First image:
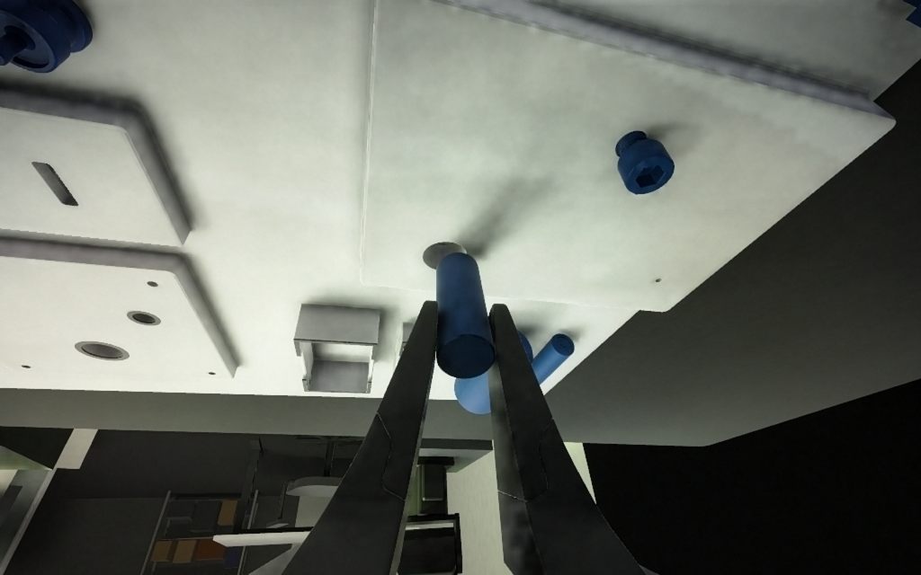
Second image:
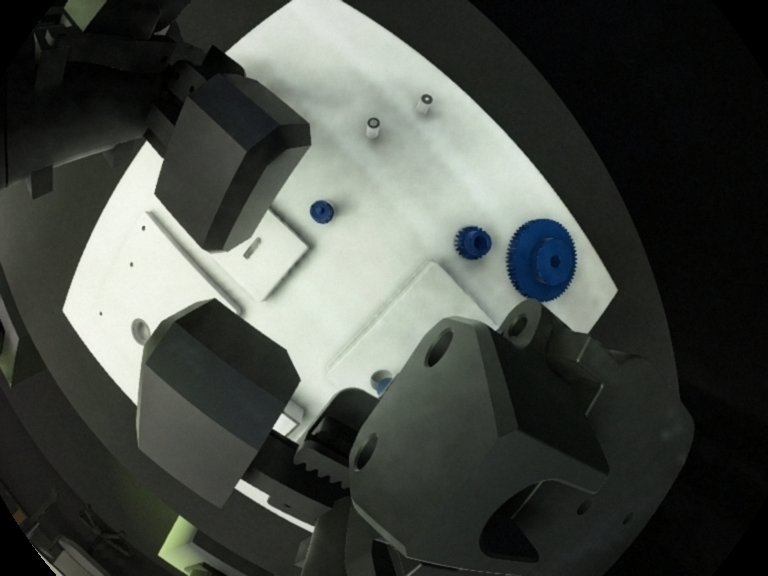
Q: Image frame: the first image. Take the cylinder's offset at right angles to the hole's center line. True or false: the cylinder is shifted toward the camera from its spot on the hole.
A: False

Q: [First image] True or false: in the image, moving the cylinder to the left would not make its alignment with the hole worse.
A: True

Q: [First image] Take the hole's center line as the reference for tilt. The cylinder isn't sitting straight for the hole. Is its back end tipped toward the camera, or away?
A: Toward
